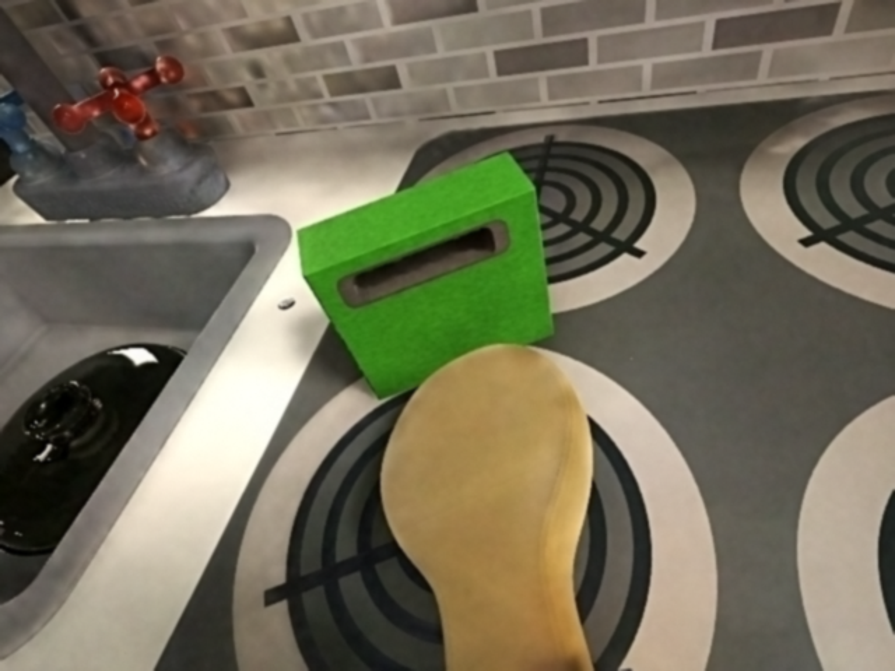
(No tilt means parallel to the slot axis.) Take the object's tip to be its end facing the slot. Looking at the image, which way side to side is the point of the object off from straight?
Right
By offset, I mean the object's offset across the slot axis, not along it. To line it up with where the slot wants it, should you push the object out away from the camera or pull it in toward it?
Pull in
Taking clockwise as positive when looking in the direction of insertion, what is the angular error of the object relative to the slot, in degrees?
-13°
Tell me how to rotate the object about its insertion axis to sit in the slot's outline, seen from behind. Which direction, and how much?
Clockwise, 13 degrees
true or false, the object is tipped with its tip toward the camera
false
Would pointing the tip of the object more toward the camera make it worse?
No
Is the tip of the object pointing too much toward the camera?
No
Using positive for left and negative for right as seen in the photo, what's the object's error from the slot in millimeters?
-0.7 mm
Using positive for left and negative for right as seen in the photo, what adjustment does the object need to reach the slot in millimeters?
+0.7 mm
